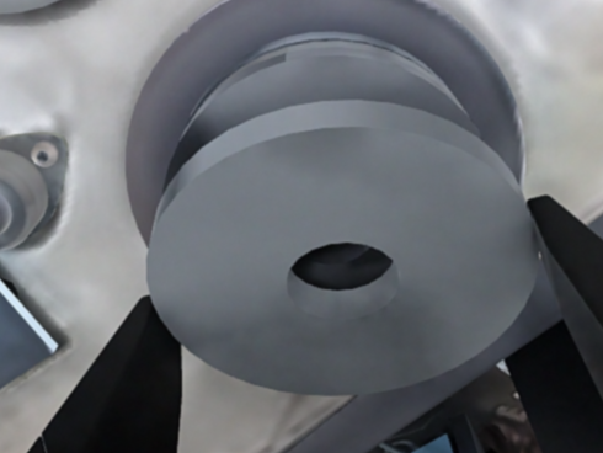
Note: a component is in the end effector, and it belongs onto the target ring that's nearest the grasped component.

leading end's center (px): (340, 253)
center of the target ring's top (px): (331, 220)
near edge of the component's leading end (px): (326, 100)
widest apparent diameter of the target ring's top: 340 px
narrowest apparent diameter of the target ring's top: 306 px
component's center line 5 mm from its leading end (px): (342, 272)
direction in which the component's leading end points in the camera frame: [-0.03, -0.60, 0.80]
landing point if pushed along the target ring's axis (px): (337, 219)

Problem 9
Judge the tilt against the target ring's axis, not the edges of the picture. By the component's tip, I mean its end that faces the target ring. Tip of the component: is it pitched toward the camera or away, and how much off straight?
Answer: Toward, 17°

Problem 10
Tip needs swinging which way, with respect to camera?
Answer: Away from the camera.
